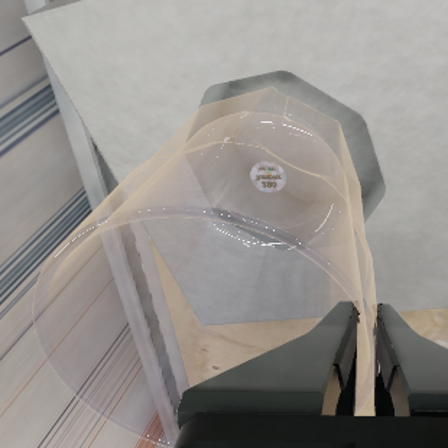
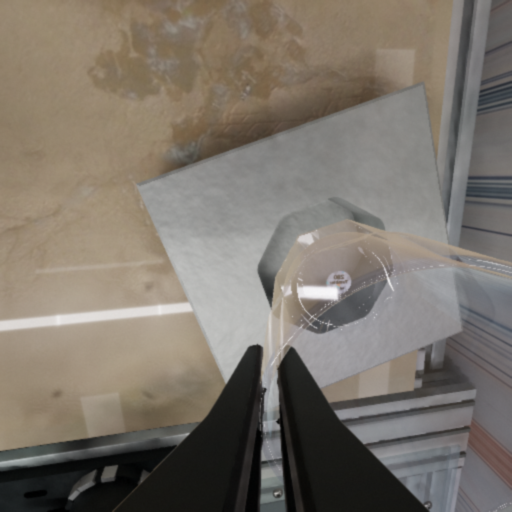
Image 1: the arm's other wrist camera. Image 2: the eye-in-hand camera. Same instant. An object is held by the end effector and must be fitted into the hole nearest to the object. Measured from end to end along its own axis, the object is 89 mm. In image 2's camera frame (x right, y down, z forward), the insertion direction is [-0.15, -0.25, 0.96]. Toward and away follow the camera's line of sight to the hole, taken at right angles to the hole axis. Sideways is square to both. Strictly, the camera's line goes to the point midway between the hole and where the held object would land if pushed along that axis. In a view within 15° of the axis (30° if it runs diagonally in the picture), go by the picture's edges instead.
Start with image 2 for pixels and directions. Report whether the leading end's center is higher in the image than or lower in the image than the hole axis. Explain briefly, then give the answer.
Leading end at (337, 280), hole at (327, 269)
Gap along the axis ≈ 8.2 mm
Pushed straight in, it lands at (331, 275)
Its miss has a component of 6.2 px toward the bottom of the picture
Scale that way ≈ 1.76 px/mm
Offset = 6.2 / 1.76 = 3.5 mm
Answer: lower

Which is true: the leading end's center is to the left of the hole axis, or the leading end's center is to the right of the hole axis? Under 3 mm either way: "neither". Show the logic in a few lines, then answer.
Leading end at (337, 280), hole at (327, 269)
Gap along the axis ≈ 8.2 mm
Pushed straight in, it lands at (331, 275)
Its miss has a component of 4.0 px right
Scale that way ≈ 1.76 px/mm
Offset = 4.0 / 1.76 = 2.3 mm
Answer: neither

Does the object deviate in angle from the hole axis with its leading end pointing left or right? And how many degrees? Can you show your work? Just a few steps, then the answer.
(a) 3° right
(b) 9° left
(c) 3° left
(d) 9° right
Leading end at (337, 280)
50 mm back along its center line: (370, 331)
If it were straight, that would be at (392, 324)
The difference has a component of 20.3 px left
At about 2.55 px/mm, that's 20.3 / 2.55 = 8.0 mm
Its back end leans asin(8.0 / 50) = 9° that way, so its leading end points right
Answer: d

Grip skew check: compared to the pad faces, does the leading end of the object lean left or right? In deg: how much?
2° left

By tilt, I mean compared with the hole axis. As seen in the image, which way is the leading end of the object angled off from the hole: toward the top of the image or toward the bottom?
top

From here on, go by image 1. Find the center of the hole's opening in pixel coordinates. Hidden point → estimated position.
(283, 170)

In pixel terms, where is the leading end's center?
(269, 172)

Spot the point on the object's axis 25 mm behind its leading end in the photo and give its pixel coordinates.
(257, 210)

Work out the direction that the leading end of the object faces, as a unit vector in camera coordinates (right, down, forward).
[0.04, -0.59, 0.80]

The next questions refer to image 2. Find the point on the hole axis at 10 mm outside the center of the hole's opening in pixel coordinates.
(335, 275)

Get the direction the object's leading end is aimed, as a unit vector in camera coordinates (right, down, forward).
[0.01, -0.30, 0.95]

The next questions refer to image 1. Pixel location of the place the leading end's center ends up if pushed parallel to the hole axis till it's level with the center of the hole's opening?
(276, 161)
